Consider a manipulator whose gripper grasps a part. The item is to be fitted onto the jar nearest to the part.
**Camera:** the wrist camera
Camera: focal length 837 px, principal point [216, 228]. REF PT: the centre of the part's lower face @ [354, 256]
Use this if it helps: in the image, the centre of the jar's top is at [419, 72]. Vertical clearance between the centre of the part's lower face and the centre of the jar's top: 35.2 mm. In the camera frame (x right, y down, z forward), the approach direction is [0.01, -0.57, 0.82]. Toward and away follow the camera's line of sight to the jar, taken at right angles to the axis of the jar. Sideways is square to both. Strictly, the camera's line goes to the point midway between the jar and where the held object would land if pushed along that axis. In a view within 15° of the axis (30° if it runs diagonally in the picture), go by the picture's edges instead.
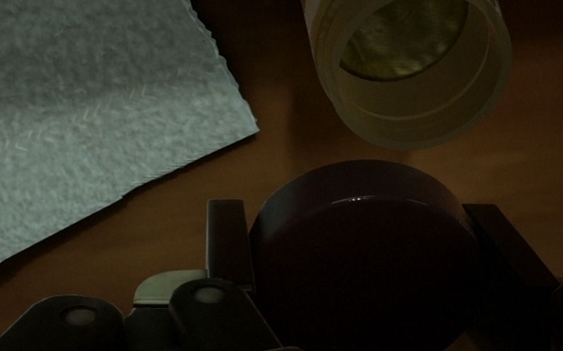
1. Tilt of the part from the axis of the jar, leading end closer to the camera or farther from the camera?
closer
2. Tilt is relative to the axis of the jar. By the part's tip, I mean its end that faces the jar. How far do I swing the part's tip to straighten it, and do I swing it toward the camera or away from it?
2°, away from the camera
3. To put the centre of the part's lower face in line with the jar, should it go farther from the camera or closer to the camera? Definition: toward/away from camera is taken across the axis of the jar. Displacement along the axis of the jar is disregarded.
closer
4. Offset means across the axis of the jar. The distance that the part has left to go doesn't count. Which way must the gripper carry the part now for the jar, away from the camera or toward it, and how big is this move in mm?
Toward the camera, 15 mm.
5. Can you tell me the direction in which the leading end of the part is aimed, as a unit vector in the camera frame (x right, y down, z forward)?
[-0.01, -0.59, 0.81]
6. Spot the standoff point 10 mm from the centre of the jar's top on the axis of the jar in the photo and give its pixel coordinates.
[428, 92]
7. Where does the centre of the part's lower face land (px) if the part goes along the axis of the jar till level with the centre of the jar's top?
[335, 163]
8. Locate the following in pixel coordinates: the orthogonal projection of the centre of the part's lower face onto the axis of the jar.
[456, 155]
